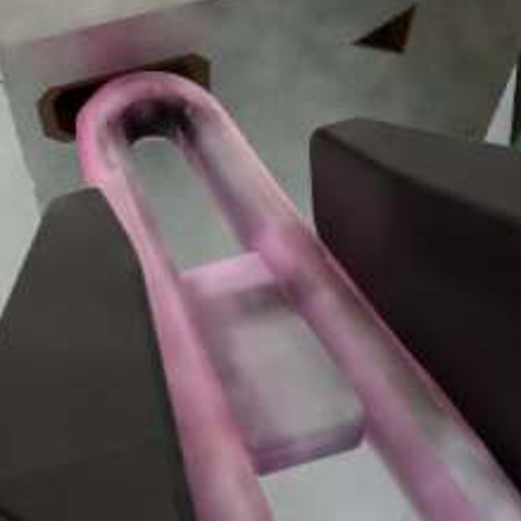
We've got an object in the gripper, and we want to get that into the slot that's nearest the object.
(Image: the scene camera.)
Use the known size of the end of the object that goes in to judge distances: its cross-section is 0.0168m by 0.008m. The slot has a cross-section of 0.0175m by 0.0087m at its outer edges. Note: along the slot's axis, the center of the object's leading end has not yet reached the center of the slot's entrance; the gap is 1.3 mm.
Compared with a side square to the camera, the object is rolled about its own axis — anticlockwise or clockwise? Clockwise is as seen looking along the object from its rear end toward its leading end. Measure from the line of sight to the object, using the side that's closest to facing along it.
clockwise
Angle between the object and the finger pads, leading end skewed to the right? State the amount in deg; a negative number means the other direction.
1.2
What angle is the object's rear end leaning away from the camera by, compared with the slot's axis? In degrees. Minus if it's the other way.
-19.5
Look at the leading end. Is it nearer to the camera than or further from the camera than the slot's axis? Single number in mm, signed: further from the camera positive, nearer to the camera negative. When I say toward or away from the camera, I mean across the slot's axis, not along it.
-1.7
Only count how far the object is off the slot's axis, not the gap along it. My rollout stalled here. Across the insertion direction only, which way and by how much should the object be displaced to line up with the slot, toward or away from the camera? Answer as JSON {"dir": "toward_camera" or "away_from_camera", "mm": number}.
{"dir": "away_from_camera", "mm": 1.7}
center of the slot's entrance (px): (125, 100)
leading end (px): (130, 97)
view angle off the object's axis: 30.4°
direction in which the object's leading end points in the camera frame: [-0.21, -0.56, 0.80]
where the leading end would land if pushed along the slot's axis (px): (127, 89)
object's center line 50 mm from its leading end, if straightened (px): (273, 513)
